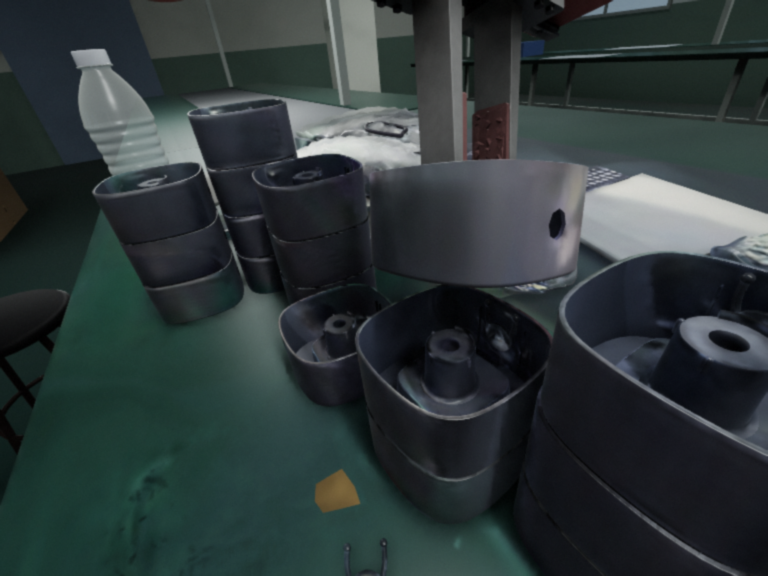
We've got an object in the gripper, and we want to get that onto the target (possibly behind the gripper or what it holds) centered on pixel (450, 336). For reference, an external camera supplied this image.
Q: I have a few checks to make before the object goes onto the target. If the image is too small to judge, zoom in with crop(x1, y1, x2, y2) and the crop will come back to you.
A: crop(320, 130, 750, 560)
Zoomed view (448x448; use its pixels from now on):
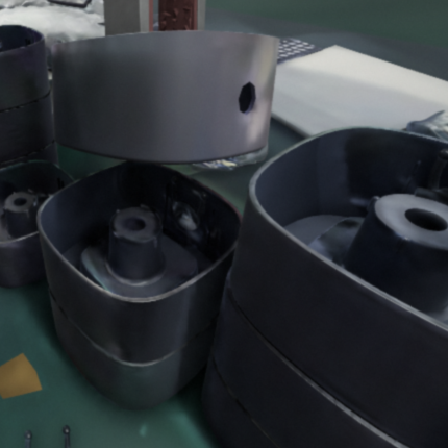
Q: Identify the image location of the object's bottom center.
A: [154, 142]
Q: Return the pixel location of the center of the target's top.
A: [136, 215]
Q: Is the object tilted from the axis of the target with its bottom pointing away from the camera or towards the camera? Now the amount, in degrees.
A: 21° towards
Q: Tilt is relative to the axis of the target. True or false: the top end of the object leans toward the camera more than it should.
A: False
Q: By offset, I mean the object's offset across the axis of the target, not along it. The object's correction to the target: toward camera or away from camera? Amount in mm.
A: Toward camera, 17.8 mm.
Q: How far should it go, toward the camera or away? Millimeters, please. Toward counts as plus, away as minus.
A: +17.8 mm
